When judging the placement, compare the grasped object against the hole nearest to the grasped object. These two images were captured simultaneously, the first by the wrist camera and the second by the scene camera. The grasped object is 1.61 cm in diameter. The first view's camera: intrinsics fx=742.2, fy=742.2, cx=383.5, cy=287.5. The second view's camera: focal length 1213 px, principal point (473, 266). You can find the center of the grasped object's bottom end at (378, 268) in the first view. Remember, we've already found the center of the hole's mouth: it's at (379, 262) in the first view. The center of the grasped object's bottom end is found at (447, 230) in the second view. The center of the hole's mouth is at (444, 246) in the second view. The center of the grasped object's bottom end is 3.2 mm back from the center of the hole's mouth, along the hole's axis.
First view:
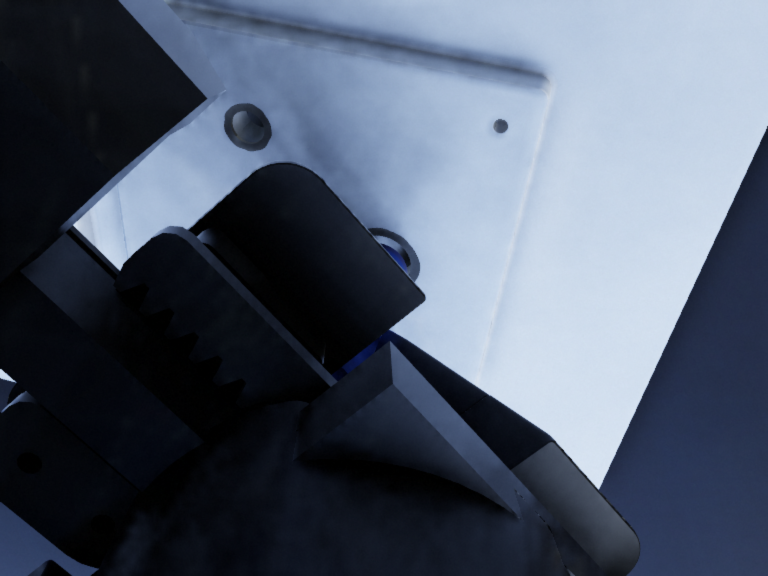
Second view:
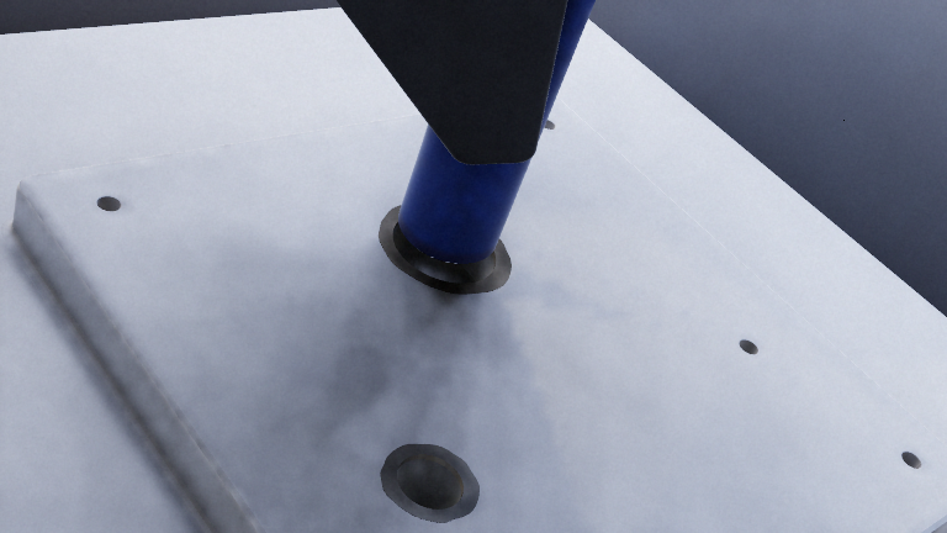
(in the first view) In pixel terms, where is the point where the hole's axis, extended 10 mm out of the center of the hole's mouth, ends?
(370, 283)
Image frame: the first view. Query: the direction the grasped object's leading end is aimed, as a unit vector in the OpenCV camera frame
[0.25, -0.53, 0.81]
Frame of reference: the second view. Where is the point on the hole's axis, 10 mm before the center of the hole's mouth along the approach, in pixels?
(464, 197)
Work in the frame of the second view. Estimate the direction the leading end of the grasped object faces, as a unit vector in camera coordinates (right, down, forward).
[-0.28, 0.71, 0.64]
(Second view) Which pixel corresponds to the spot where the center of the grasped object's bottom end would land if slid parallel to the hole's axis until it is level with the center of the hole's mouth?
(441, 245)
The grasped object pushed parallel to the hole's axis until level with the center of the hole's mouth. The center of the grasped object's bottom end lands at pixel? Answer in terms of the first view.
(381, 261)
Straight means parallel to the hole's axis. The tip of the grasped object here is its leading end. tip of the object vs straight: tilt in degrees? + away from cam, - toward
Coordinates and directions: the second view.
+3.7°
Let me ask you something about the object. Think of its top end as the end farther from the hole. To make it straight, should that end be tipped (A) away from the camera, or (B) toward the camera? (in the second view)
A
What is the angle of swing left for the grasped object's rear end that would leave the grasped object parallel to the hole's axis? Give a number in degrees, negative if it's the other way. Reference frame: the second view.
-1.2
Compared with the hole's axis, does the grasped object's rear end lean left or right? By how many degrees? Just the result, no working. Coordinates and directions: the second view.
1.2° left
